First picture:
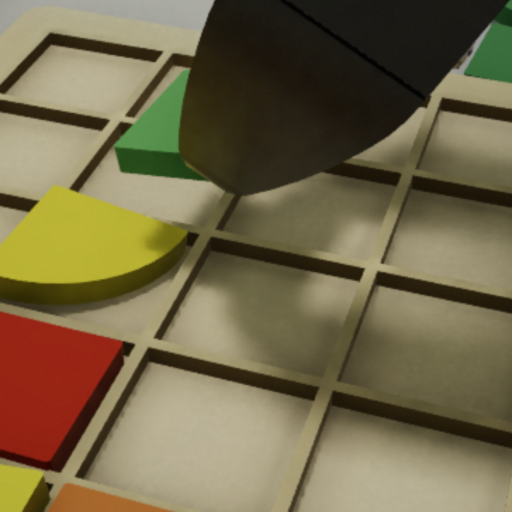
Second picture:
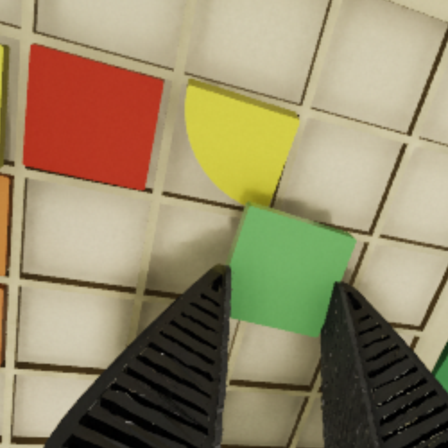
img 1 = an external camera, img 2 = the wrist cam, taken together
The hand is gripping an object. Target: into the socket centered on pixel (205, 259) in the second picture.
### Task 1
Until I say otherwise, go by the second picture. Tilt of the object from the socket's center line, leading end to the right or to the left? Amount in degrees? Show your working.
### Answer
Leading end at (282, 268)
10 mm back along its center line: (290, 284)
If it were straight, that would be at (289, 291)
The difference has a component of 2.7 px to the right
At about 4.51 px/mm, that's 2.7 / 4.51 = 0.6 mm
Its tail end leans asin(0.6 / 10) = 3° that way, so its leading end points to the left
Final answer: 3° left

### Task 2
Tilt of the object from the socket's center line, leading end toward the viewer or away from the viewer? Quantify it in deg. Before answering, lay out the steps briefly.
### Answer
Leading end at (282, 268)
10 mm back along its center line: (290, 284)
If it were straight, that would be at (289, 291)
The difference has a component of 6.2 px toward the viewer
At about 3.77 px/mm, that's 6.2 / 3.77 = 1.6 mm
Its tail end leans asin(1.6 / 10) = 9° that way, so its leading end points away from the viewer
Final answer: 9° away

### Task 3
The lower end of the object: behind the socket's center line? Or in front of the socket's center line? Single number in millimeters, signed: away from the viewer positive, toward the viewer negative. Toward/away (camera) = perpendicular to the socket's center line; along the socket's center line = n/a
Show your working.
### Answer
The second picture: leading end at (282, 268), socket at (205, 259)
The first picture: leading end at (224, 136), socket at (262, 302)
Let g be the gap along the axis, d the offset away from the second picture's camera, and s the offset to the right in the second picture
s ≈ 18.6 mm
In the second picture it looks 3.1 mm out along the axis: 0.49 g + 0.87 d - 0.12 s = 3.1
In the first picture it looks 27.1 mm out along the axis: 0.76 g + 0.06 d + 0.64 s = 27.1
Solving: g = 20.4 mm, d = -5.4 mm
Final answer: -5.4

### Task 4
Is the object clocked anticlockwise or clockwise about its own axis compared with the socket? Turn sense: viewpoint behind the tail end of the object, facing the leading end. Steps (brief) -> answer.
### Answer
Across its leading end, its midline runs from (264, 317) to (301, 217)
Matched to the socket, that would run from (269, 318) to (295, 216)
So it's rolled about 6° clockwise
Final answer: clockwise
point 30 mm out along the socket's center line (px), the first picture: (266, 147)
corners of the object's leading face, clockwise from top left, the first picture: (189, 93), (327, 102), (265, 187), (118, 172)
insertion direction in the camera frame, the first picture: [0.00, 0.80, 0.60]
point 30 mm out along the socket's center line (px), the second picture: (209, 325)
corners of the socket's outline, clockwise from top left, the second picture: (159, 202), (268, 223), (244, 308), (142, 295)
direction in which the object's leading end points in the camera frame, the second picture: [-0.26, -0.34, 0.90]
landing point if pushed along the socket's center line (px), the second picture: (270, 231)
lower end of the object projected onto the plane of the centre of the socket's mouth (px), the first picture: (224, 234)
